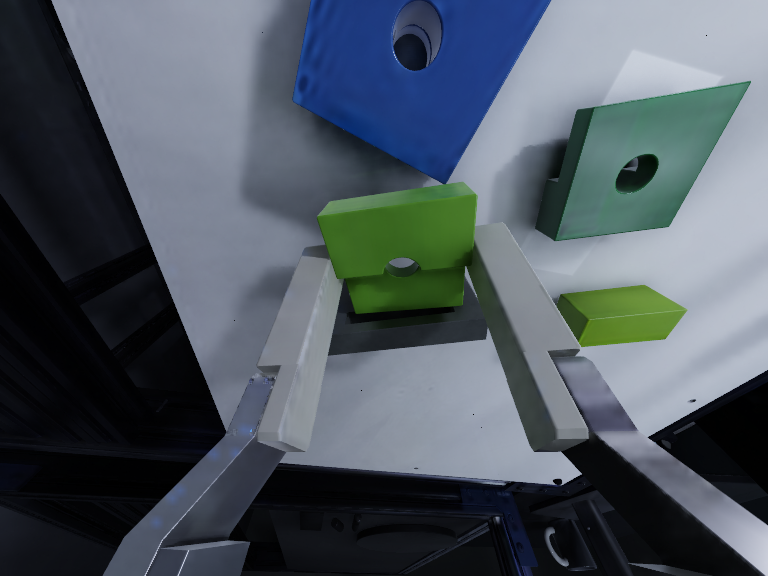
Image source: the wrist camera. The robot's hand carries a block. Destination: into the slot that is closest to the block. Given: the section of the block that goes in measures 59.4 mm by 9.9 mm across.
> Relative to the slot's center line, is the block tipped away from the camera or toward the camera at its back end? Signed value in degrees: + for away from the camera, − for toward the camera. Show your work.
If it were straight, the block would be seen about 52° from end-on
It's seen about 50° from end-on
Its back end leans 52 - 50 = 2° toward the camera, so its leading end points away from the camera
=> -2
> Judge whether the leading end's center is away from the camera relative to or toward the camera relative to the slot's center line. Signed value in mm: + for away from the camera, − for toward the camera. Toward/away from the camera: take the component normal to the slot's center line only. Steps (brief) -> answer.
Leading end at (407, 304), slot at (398, 312)
Gap along the axis ≈ 1.4 mm
Pushed straight in, it lands at (407, 306)
Its miss has a component of 4.7 px away from the camera
Scale that way ≈ 1.13 px/mm
Offset = 4.7 / 1.13 = 4.2 mm
=> 4.2
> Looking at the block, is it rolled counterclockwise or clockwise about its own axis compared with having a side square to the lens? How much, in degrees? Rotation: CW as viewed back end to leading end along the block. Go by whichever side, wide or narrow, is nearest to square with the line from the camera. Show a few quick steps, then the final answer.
Across its leading end, its midline runs from (356, 308) to (461, 299)
Square to the camera, that would run from (356, 310) to (460, 298)
So it's rolled about 3° clockwise
=> Clockwise, 3°
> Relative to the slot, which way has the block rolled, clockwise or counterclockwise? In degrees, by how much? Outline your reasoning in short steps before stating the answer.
Across its leading end, its midline runs from (356, 308) to (461, 299)
Matched to the slot, that would run from (356, 310) to (460, 298)
So it's rolled about 3° clockwise
=> Clockwise, 3°
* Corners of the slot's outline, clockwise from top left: (347, 312), (450, 300), (455, 311), (344, 324)
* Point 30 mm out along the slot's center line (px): (390, 265)
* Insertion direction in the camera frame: [0.15, 0.82, 0.55]
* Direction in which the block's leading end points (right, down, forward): [0.15, 0.80, 0.58]
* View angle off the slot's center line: 50°
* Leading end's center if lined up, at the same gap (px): (397, 310)
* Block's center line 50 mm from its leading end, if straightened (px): (396, 217)
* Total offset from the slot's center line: 7.0 mm
